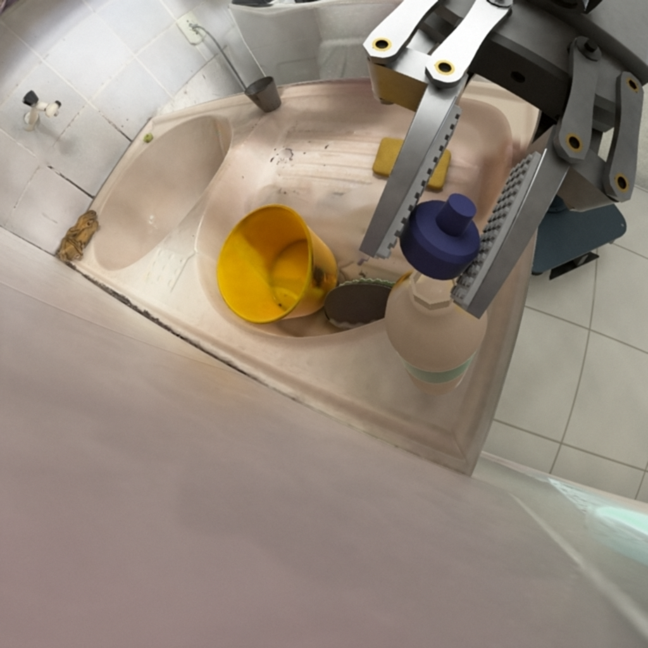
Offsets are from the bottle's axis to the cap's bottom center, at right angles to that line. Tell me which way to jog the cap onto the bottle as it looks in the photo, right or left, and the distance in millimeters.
Left, 1 millimeter
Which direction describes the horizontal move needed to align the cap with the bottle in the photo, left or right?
Left
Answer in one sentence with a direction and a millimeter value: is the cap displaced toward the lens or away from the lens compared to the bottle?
It is displaced 2 mm away from the lens.
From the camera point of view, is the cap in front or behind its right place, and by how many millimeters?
Behind, 2 mm
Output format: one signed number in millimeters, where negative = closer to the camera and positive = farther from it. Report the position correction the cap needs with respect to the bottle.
-2
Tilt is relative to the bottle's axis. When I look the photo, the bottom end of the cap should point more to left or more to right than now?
right
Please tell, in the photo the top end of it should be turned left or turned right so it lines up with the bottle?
left
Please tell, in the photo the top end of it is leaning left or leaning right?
right
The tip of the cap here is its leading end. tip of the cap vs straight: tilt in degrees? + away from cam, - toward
-6°
